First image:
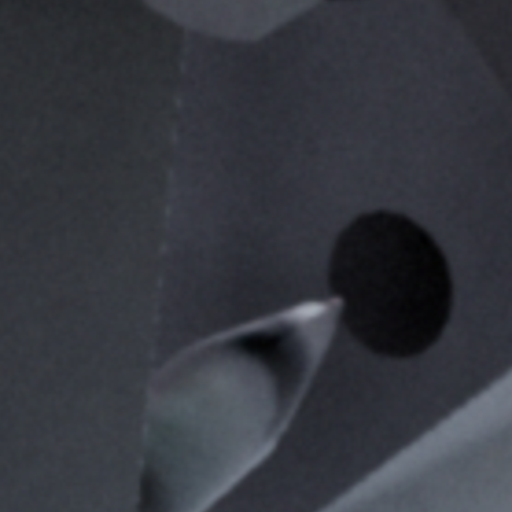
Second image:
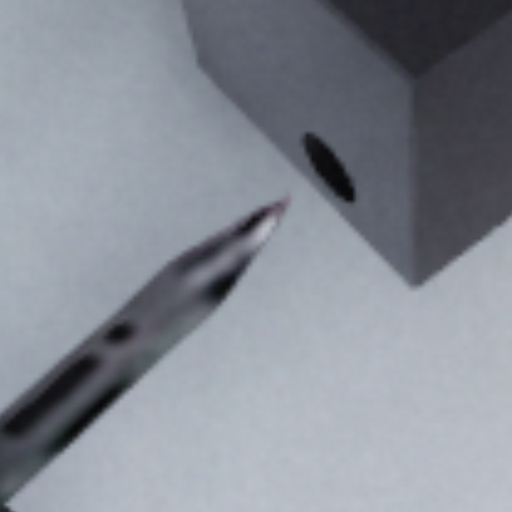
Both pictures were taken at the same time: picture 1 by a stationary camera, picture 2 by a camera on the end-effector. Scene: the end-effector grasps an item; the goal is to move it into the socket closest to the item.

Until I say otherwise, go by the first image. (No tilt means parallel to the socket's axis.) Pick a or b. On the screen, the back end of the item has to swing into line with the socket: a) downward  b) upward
b
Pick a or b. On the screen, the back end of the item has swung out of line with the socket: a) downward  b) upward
a
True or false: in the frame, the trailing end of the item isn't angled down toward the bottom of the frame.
False
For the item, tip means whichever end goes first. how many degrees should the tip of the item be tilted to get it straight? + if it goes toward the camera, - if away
+4°
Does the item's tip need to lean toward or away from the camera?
It needs to lean toward the camera.
